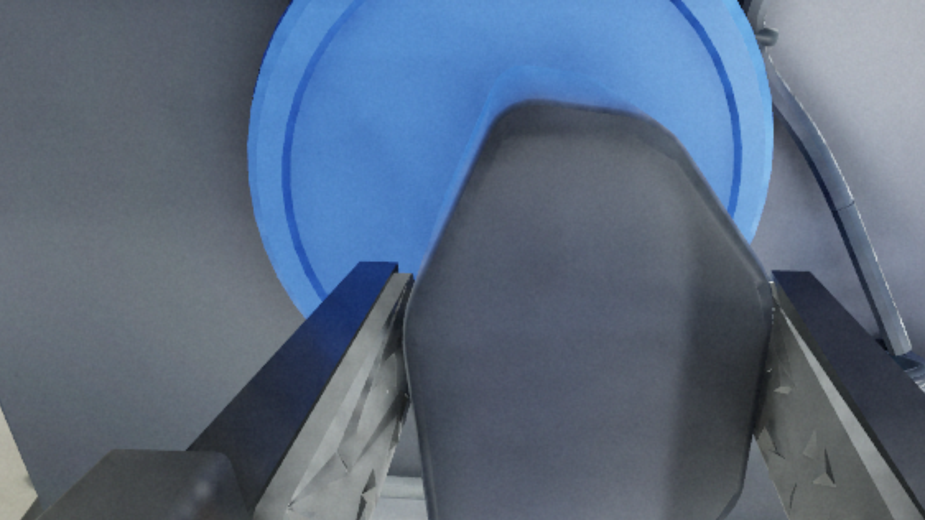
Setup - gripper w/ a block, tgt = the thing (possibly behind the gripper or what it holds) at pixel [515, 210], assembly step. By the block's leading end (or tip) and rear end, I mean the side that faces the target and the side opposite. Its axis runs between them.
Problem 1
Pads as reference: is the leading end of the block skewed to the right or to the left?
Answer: left

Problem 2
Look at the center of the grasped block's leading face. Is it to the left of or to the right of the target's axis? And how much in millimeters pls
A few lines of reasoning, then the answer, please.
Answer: Leading end at (560,274), target at (515,210)
Gap along the axis ≈ 25.7 mm
Pushed straight on, it lands at (548,205)
Its miss has a component of 33.1 px to the right
Scale that way ≈ 5.44 px/mm
Offset = 33.1 / 5.44 = 6.1 mm
So: 6.1 mm right

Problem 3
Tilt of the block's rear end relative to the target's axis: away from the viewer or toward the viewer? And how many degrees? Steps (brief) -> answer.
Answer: If it were straight, the block would be seen about 30° from end-on
It's seen about 20° from end-on
Its rear end leans 30 - 20 = 10° toward the viewer, so its leading end points away from the viewer
So: 10 deg toward

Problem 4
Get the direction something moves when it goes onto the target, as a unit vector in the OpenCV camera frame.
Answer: [-0.08, -0.59, 0.80]

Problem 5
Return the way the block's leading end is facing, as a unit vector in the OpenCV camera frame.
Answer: [-0.07, -0.45, 0.89]

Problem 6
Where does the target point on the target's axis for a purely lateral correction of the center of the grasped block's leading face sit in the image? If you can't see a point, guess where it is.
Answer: (521,279)

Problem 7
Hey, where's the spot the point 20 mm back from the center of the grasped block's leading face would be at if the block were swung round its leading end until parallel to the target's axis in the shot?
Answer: (574,352)
